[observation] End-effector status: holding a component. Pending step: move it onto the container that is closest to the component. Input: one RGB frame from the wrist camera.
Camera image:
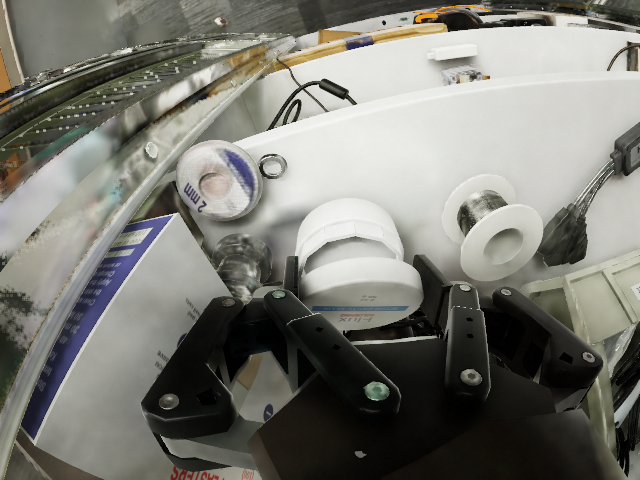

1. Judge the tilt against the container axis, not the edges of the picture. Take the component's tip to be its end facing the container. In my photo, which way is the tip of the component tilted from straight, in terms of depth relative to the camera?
Toward the camera
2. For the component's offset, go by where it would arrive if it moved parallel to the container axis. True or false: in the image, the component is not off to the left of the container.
True
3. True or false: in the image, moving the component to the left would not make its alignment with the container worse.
True
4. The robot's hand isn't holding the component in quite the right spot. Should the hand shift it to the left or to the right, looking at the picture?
It should shift it to the left.
